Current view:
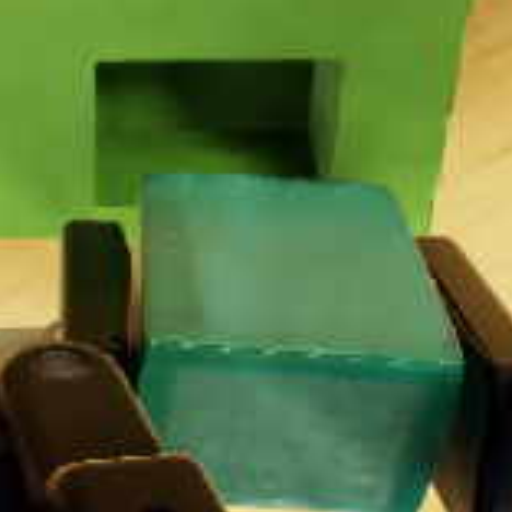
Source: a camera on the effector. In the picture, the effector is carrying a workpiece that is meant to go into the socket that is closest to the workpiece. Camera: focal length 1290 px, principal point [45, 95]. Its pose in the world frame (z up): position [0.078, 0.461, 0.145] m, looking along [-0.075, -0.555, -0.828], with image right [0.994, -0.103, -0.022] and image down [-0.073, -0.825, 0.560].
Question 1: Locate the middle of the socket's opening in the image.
[215, 137]

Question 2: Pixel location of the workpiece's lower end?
[254, 252]

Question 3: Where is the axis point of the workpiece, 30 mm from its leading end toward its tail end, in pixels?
[283, 416]

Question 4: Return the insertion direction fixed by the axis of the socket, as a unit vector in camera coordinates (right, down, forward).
[0.02, -0.56, 0.83]

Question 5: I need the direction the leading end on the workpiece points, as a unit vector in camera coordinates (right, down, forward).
[0.03, -0.50, 0.87]

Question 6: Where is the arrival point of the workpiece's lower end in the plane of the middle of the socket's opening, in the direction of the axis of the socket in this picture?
[236, 145]

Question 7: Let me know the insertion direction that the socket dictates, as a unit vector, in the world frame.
[0.00, 0.00, -1.00]

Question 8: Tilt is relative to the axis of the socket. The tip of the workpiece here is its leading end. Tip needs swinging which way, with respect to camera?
Toward the camera.

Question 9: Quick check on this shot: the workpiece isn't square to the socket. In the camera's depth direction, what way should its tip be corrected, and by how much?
Toward the camera, 4.3°

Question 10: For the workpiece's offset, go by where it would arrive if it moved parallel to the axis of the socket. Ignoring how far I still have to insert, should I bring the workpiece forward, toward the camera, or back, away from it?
I should bring it forward.

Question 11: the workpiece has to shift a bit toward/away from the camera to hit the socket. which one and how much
toward, 2.1 mm

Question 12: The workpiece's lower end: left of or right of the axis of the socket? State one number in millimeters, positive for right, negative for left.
+2.8

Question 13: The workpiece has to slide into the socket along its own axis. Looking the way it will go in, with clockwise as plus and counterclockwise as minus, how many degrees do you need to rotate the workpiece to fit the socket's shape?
-4.7°

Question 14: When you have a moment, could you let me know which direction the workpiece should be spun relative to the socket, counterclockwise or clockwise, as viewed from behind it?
Counterclockwise

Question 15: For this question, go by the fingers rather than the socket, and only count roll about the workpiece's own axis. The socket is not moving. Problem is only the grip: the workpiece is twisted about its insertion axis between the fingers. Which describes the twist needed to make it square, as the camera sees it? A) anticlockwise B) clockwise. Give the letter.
A

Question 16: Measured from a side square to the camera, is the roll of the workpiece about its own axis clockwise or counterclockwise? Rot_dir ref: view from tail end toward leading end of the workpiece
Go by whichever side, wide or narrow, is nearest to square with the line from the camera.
Clockwise

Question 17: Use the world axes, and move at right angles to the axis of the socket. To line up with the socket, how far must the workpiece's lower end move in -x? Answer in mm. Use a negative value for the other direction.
+3.0

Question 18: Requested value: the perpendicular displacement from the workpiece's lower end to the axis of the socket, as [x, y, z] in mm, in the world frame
[-3.0, 1.8, 0.0]

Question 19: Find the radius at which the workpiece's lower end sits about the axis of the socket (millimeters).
3.5 mm
